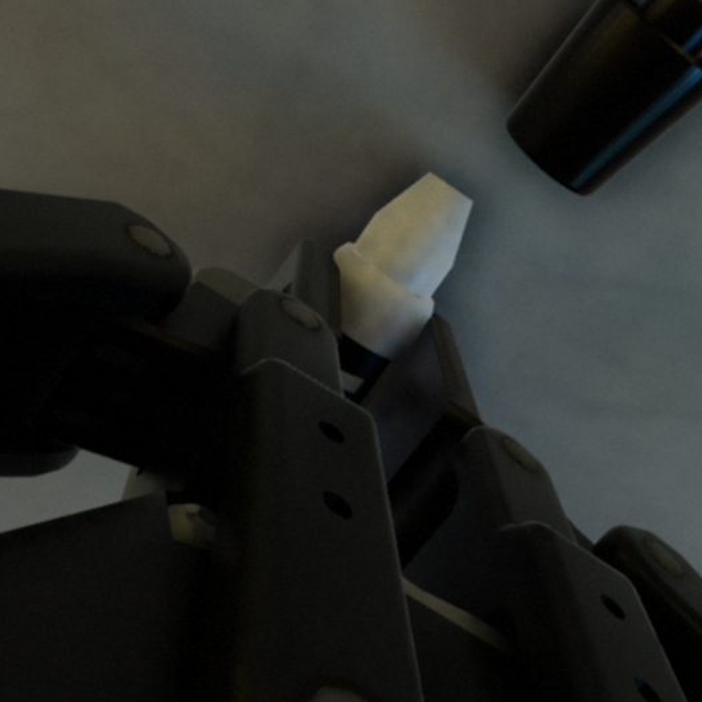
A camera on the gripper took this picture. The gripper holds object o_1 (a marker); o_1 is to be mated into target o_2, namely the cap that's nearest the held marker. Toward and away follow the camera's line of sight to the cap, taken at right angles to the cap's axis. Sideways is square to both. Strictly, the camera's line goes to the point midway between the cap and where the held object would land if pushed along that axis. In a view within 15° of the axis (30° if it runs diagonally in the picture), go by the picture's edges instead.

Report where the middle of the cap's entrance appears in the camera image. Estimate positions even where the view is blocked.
(548, 156)
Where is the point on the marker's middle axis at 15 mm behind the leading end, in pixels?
(395, 265)
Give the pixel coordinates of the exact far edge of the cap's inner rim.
(555, 147)
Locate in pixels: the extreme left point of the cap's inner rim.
(509, 122)
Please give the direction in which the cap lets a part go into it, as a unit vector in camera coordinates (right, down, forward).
[0.57, -0.68, -0.46]
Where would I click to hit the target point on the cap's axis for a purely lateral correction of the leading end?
(485, 222)
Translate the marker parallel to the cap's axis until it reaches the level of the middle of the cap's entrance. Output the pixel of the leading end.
(511, 119)
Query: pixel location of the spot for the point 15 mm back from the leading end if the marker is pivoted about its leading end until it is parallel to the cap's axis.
(392, 252)
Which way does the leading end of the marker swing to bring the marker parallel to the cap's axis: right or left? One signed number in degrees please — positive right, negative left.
7
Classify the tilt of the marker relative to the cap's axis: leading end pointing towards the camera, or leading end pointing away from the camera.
Away
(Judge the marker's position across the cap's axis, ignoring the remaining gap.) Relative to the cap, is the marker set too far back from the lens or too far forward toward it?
Too far back from the lens, 2 mm.
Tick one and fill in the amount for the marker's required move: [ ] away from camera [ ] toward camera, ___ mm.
Toward camera, 2 mm
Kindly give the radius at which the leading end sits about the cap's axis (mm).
8
